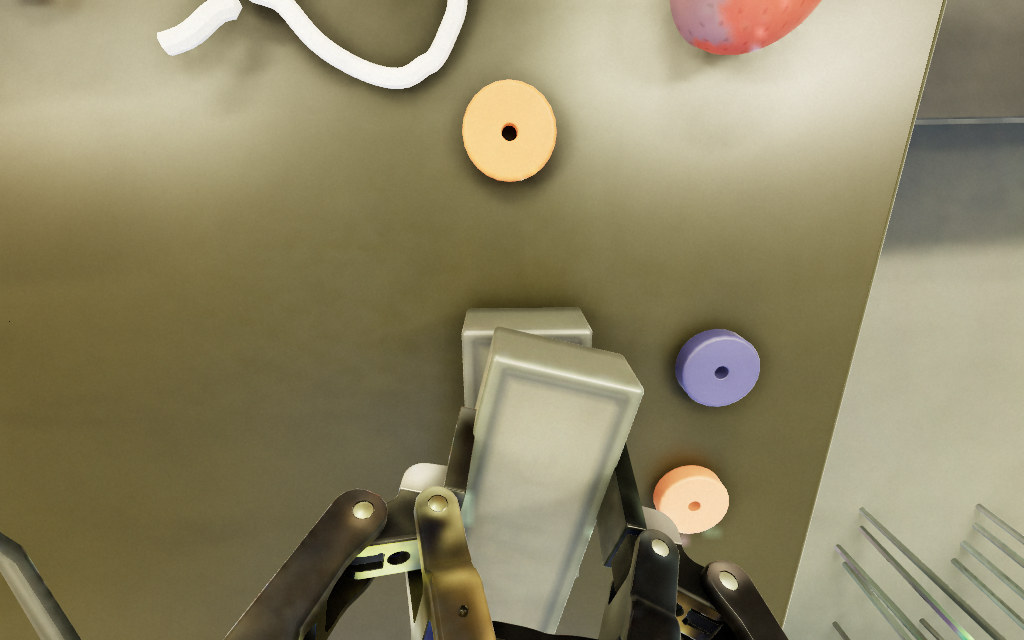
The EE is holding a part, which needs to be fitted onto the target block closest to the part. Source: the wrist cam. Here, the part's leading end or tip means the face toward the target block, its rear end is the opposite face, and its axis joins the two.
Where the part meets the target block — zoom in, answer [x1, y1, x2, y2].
[300, 210, 730, 640]
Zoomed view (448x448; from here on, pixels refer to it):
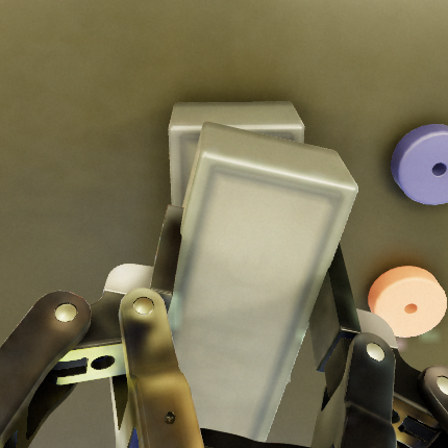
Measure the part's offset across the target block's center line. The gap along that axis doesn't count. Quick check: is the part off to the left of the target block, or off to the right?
It's off to the left.
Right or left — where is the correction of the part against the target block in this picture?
Right
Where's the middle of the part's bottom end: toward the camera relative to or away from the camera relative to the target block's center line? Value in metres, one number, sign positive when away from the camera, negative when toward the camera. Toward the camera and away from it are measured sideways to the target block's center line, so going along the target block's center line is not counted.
0.0006
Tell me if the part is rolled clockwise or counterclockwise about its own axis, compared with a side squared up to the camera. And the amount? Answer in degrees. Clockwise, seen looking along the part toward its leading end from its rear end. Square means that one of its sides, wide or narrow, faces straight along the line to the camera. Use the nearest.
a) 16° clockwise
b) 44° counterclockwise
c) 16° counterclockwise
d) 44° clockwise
a
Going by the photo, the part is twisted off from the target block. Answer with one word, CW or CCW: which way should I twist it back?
CCW
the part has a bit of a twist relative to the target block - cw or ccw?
cw
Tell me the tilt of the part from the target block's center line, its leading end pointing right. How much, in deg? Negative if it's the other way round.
1
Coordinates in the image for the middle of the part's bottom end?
(229, 276)
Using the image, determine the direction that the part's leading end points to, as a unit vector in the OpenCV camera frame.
[0.00, -0.31, 0.95]
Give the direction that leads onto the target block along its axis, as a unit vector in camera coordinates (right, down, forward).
[-0.02, -0.32, 0.95]
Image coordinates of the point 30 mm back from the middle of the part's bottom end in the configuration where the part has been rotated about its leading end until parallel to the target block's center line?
(233, 333)
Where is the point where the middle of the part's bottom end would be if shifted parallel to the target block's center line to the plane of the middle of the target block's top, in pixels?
(229, 271)
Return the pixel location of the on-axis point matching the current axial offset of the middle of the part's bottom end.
(236, 274)
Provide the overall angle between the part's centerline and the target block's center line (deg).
1°
